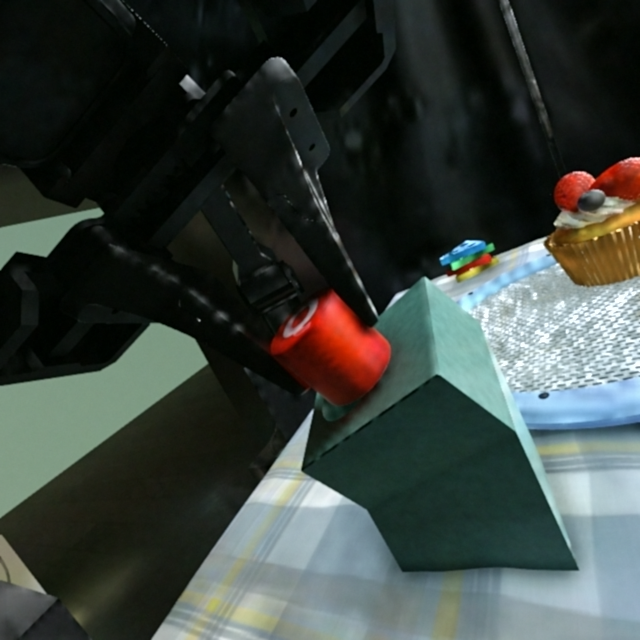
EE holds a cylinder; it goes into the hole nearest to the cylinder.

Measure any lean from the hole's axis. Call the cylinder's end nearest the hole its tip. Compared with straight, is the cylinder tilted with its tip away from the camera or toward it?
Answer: It's tilted with its tip away from the camera.
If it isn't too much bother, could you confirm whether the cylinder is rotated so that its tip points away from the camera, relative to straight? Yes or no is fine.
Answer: Yes
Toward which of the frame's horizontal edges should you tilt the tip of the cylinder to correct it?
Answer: Toward the top edge
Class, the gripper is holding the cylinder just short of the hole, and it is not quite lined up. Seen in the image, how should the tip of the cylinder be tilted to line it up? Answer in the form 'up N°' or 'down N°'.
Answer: up 6°
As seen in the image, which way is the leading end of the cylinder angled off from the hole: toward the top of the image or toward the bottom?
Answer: bottom
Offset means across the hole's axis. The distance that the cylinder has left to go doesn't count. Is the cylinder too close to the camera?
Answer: Yes.
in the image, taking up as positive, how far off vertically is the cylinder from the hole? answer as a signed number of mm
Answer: +5 mm
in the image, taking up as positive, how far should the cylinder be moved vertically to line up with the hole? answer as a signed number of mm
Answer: -5 mm
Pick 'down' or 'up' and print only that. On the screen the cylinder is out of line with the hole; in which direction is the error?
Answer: up
